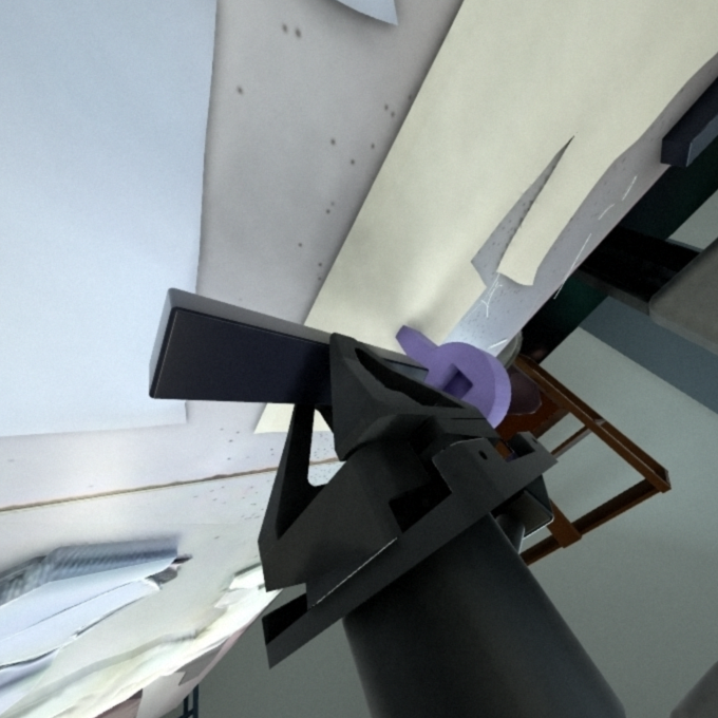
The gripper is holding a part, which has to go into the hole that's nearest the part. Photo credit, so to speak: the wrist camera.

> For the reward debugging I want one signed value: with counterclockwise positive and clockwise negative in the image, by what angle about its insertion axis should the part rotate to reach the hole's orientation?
-13°
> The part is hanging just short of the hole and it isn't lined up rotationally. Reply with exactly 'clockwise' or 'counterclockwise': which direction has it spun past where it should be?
counterclockwise
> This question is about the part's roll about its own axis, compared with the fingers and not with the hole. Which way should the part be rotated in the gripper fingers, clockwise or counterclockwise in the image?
Clockwise
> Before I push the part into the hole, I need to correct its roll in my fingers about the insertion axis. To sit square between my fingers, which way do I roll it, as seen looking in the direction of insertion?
Clockwise
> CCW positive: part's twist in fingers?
+15°
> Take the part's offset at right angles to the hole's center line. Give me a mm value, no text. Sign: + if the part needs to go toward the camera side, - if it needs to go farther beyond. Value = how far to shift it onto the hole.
16
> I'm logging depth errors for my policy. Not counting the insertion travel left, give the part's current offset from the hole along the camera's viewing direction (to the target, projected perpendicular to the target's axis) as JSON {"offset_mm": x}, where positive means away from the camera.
{"offset_mm": 16}
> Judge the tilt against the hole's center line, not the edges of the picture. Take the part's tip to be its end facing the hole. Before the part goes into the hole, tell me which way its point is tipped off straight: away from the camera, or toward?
Away
